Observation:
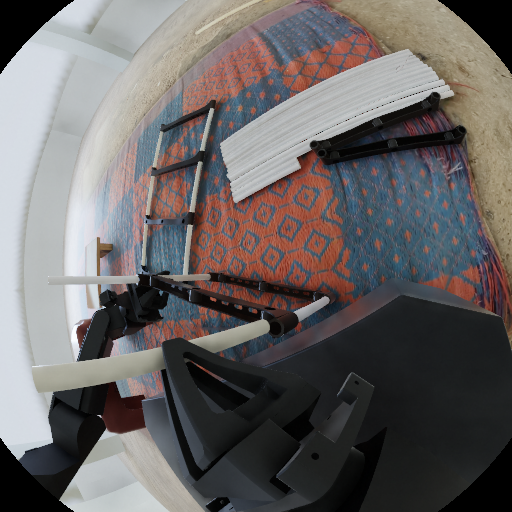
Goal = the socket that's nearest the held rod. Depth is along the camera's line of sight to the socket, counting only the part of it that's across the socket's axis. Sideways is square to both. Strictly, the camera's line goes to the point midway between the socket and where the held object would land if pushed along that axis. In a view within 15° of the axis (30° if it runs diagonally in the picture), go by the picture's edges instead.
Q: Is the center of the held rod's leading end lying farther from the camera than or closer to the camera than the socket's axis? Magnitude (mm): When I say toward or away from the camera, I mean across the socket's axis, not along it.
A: 1 mm farther

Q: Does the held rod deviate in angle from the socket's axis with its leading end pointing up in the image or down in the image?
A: Down

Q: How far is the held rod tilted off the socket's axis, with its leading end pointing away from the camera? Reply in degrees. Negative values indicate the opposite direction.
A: -4

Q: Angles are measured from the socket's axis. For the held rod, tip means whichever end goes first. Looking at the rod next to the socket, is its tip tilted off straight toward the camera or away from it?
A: Its tip is tilted off toward the camera.
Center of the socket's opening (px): (275, 328)
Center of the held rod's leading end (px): (263, 326)
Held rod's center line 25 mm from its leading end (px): (245, 333)
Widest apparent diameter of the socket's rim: 14 px
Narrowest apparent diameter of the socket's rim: 12 px
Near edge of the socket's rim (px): (280, 325)
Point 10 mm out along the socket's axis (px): (269, 330)
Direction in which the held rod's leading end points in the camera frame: [0.63, 0.03, 0.78]
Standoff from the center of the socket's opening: 14 mm
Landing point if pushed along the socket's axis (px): (271, 323)
